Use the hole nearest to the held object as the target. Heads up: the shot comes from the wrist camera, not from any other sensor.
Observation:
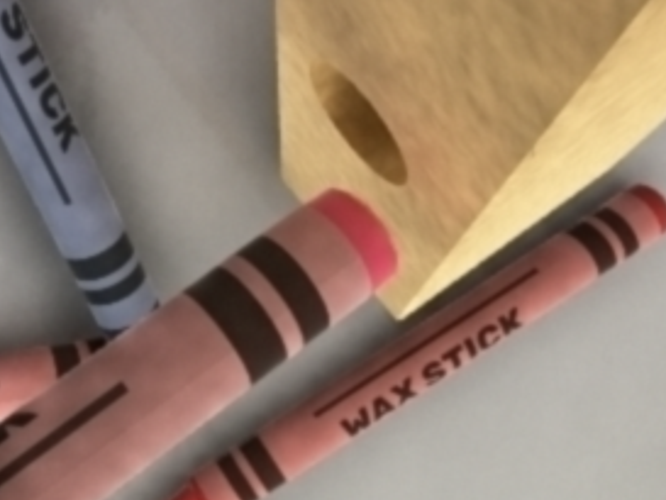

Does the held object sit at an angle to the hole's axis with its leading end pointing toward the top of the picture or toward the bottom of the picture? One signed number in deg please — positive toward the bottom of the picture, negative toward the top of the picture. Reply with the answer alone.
0
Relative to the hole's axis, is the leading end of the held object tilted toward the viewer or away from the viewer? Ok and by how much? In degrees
away, 11°
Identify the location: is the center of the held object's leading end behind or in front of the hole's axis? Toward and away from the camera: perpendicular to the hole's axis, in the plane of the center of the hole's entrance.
in front
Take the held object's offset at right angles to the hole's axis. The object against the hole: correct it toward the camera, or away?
away
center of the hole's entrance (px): (356, 123)
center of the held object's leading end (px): (363, 229)
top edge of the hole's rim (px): (309, 62)
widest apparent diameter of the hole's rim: 155 px
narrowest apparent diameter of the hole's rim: 42 px
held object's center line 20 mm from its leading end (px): (143, 391)
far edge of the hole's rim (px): (342, 137)
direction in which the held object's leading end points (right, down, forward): [0.81, -0.56, 0.18]
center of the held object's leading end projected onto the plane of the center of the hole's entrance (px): (431, 179)
